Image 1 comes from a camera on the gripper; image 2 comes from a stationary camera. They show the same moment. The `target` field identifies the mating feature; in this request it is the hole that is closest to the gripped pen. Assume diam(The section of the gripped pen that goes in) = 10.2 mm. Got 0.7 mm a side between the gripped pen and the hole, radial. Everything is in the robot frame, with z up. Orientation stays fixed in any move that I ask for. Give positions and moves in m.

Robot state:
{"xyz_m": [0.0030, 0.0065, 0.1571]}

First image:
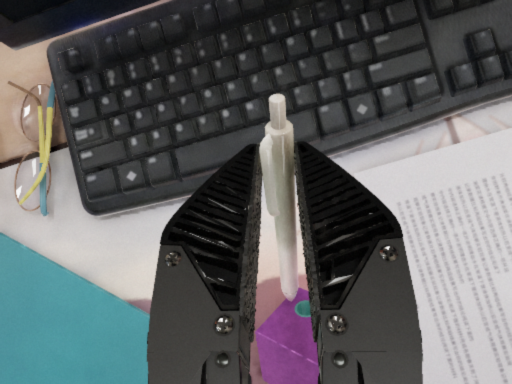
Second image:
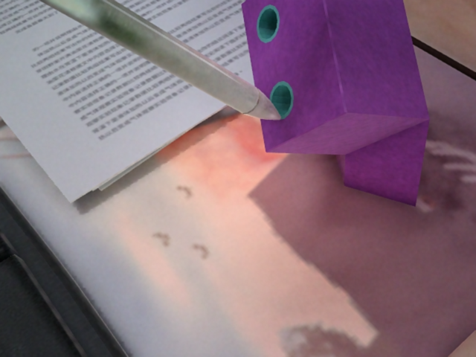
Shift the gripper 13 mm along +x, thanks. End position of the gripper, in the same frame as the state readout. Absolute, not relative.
[0.0160, 0.0065, 0.1571]
